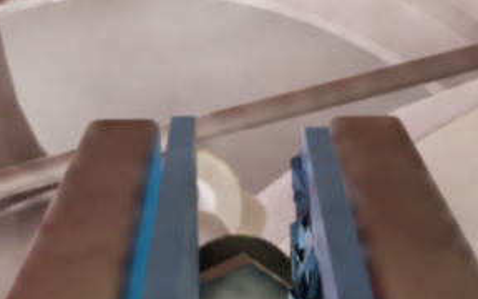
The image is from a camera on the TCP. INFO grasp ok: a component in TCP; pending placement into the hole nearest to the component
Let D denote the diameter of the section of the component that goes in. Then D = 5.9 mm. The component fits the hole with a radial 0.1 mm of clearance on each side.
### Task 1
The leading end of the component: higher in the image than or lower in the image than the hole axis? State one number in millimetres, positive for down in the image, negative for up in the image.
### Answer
2.8

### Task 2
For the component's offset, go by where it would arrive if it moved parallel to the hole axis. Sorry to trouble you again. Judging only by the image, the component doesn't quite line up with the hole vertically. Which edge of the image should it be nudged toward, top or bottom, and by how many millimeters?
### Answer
Top, 2.8 mm

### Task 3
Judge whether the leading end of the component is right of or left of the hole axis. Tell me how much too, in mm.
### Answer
Right, 1.1 mm

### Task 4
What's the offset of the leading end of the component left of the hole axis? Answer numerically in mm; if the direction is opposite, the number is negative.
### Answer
-1.1

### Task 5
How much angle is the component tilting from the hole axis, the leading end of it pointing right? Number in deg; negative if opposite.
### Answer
-2

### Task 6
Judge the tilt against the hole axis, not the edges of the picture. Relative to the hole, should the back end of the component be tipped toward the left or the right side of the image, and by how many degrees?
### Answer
Toward the left side, 2 degrees

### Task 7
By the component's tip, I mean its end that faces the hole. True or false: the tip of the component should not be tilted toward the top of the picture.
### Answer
True

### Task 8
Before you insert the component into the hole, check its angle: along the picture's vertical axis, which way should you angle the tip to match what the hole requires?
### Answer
Down
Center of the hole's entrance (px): (187, 204)
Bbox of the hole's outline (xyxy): [162, 179, 212, 229]
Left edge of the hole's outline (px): (162, 204)
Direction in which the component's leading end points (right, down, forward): [-0.08, -0.21, 0.97]
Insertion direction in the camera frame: [-0.05, -0.14, 0.99]

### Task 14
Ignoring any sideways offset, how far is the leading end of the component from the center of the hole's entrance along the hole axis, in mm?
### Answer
Unclear when looking along the axis: probably 8 to 23 mm. A look from the side would help.
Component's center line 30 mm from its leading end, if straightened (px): (222, 265)
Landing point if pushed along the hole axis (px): (196, 226)
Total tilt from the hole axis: 5°
